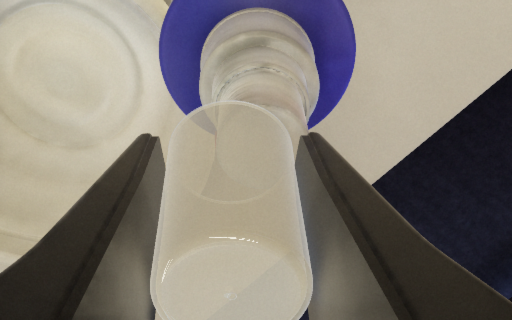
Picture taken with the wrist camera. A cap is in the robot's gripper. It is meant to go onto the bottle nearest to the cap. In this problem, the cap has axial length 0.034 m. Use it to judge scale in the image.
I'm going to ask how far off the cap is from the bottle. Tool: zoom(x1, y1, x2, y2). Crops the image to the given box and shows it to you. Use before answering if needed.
zoom(110, 20, 410, 320)
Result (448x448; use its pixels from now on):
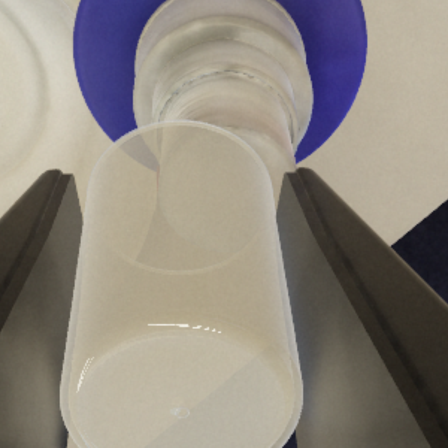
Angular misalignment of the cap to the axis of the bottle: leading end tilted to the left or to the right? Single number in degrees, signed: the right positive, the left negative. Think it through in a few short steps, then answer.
Leading end at (180, 201)
30 mm back along its center line: (181, 382)
If it were straight, that would be at (177, 360)
The difference has a component of 3.6 px to the right
At about 11.04 px/mm, that's 3.6 / 11.04 = 0.3 mm
Its rear end leans asin(0.3 / 30) = 1° that way, so its leading end points to the left
So: -1
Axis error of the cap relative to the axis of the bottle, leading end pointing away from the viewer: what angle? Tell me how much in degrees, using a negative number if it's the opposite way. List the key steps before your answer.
Leading end at (180, 201)
30 mm back along its center line: (181, 382)
If it were straight, that would be at (177, 360)
The difference has a component of 23.2 px away from the viewer
At about 8.67 px/mm, that's 23.2 / 8.67 = 2.7 mm
Its rear end leans asin(2.7 / 30) = 5° that way, so its leading end points toward the viewer
So: -5
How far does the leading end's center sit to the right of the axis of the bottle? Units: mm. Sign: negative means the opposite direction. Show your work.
Leading end at (180, 201), bottle at (229, 195)
Gap along the axis ≈ 1.6 mm
Pushed straight on, it lands at (180, 195)
Its miss has a component of 48.9 px to the left
Scale that way ≈ 8.24 px/mm
Offset = 48.9 / 8.24 = 5.9 mm
So: -5.9
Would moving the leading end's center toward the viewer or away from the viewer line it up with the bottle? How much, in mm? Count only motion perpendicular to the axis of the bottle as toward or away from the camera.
away, 0.2 mm
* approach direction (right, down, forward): [-0.03, -0.48, 0.87]
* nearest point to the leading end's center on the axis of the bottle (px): (229, 201)
